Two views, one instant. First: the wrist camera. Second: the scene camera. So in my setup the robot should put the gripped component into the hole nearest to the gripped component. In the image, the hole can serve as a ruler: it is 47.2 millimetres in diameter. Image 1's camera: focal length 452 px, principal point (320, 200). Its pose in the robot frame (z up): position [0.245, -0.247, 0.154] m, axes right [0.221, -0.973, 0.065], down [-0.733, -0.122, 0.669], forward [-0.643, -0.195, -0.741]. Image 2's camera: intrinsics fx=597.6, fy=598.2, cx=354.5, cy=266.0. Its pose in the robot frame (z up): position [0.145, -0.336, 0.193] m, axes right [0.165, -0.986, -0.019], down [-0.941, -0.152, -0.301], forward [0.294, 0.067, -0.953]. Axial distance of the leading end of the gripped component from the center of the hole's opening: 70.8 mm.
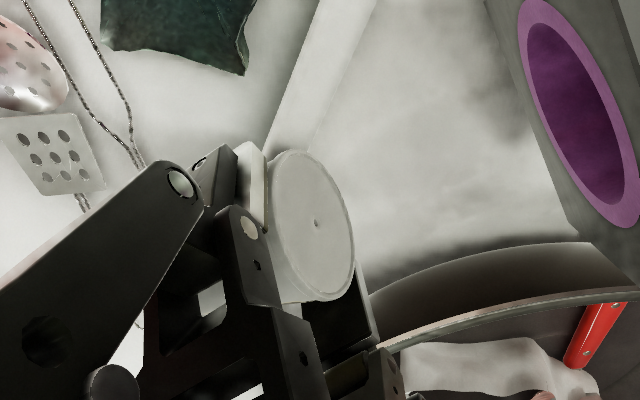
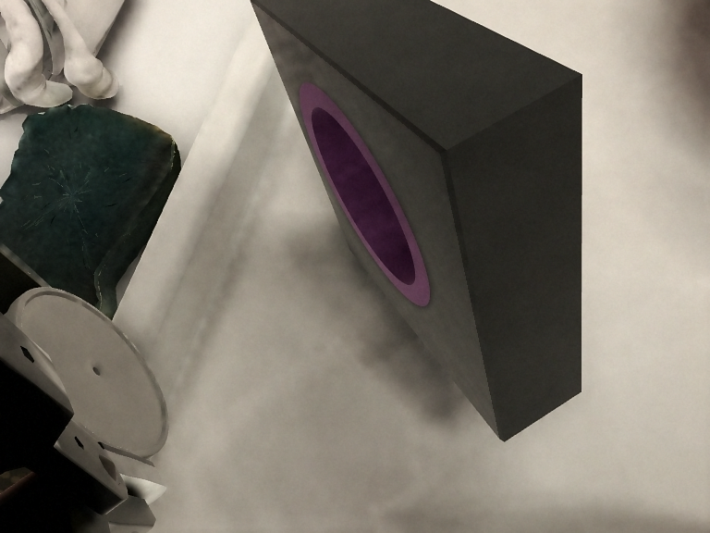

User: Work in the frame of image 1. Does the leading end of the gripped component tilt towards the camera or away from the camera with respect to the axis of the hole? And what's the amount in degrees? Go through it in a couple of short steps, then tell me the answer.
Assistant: Leading end at (319, 221)
10 mm back along its center line: (291, 230)
If it were straight, that would be at (290, 233)
The difference has a component of 2.2 px away from the camera
At about 1.16 px/mm, that's 2.2 / 1.16 = 1.9 mm
Its tail end leans asin(1.9 / 10) = 11° that way, so its leading end points towards the camera
So: 11° towards
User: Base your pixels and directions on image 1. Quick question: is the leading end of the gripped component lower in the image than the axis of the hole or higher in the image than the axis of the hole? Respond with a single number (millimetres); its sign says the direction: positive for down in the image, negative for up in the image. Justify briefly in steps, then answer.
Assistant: Leading end at (319, 221), hole at (569, 115)
Gap along the axis ≈ 70.8 mm
Pushed straight in, it lands at (565, 118)
Its miss has a component of 1.5 px down in the image
Scale that way ≈ 4.02 px/mm
Offset = 1.5 / 4.02 = 0.4 mm
So: 0.4
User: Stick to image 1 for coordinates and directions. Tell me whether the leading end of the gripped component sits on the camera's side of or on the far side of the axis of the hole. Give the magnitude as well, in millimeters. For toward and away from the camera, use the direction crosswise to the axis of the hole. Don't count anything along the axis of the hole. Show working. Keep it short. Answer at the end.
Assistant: Image 1: leading end at (319, 221), hole at (569, 115)
Image 2: leading end at (101, 368), hole at (361, 199)
Let g be the gap along the axis, d the offset away from image 1's camera, and s the offset downward in image 1
s ≈ 0.4 mm
In image 1 it looks 69.8 mm out along the axis: 0.97 g + 0.25 d = 69.8
In image 2 it looks 4.5 mm across the axis (down is positive): 0.89 d + 0.45 s = 4.5
Solving: g = 70.7 mm, d = 4.9 mm
So: 4.9 mm to the far side
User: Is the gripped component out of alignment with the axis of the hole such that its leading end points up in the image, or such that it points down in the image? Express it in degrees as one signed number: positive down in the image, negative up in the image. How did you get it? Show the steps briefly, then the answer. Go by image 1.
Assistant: Leading end at (319, 221)
10 mm back along its center line: (291, 230)
If it were straight, that would be at (290, 233)
The difference has a component of 2.8 px up in the image
At about 3.29 px/mm, that's 2.8 / 3.29 = 0.9 mm
Its tail end leans asin(0.9 / 10) = 5° that way, so its leading end points down in the image
So: 5
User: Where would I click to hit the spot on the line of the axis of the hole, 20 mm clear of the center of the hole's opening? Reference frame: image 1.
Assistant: (489, 149)
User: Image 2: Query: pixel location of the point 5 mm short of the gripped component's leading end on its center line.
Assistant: (83, 381)
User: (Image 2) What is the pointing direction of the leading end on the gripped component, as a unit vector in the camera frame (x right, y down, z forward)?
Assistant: [0.80, -0.59, -0.03]
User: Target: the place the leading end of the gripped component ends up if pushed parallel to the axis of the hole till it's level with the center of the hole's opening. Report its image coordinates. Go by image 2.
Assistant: (368, 216)
